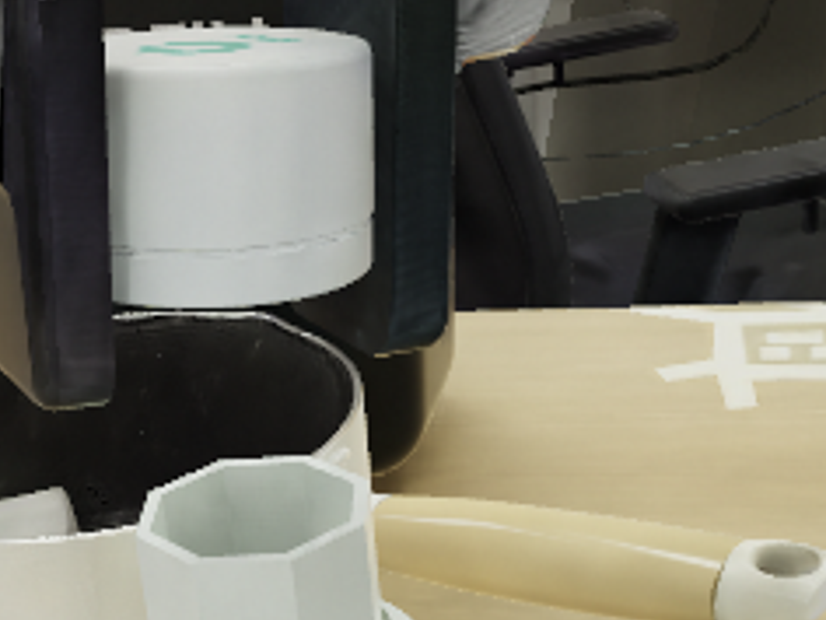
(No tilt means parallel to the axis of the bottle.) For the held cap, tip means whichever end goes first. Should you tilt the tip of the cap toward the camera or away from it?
away
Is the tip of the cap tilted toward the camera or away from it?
toward
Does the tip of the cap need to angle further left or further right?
Further right
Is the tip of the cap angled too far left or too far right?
Too far left
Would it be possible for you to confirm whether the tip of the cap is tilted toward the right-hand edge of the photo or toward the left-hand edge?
It is tilted toward the left-hand edge.
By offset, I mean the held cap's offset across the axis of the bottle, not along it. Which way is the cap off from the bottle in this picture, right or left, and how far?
Left, 1 mm
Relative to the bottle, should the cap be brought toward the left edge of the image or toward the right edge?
It should be brought toward the right edge.
